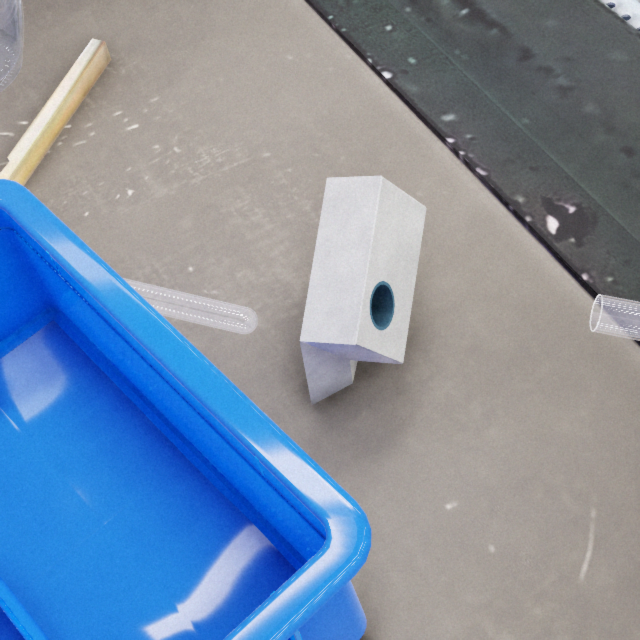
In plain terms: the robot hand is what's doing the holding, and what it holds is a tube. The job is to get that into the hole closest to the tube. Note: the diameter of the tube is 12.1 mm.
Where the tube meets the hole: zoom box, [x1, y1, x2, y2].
[250, 140, 640, 530]
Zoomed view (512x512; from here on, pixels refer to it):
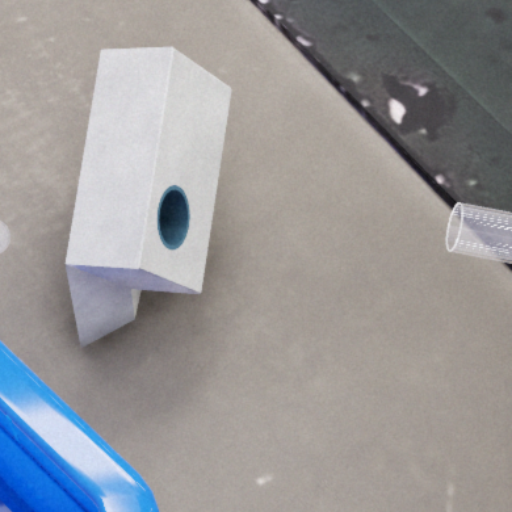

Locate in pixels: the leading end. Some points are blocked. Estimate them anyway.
[454, 226]

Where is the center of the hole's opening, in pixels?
[173, 217]

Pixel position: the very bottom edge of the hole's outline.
[172, 245]

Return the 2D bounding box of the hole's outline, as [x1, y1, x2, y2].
[159, 189, 187, 245]

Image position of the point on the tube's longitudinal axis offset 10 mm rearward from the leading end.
[495, 234]

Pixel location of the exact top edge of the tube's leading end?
[458, 202]

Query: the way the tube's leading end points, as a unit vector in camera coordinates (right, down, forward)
[-0.86, -0.19, 0.48]

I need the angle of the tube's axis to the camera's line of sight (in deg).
76°

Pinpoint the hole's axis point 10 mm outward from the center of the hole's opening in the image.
[205, 219]

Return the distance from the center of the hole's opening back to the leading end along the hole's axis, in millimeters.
78 mm

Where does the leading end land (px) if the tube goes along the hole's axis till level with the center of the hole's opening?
[173, 215]

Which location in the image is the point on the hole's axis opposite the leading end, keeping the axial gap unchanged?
[454, 229]

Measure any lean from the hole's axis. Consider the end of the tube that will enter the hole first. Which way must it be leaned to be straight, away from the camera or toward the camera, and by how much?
Away from the camera, 5°

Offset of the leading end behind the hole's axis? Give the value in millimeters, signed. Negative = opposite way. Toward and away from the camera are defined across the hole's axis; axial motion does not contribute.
0

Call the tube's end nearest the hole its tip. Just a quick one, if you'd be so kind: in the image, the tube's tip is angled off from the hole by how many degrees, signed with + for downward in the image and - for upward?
-9°

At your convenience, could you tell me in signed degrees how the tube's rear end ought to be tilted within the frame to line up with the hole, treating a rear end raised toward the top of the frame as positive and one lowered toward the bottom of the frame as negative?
+9°

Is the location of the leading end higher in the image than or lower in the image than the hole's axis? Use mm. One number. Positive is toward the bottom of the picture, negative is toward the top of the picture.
-1

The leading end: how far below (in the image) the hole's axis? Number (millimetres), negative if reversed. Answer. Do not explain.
-1
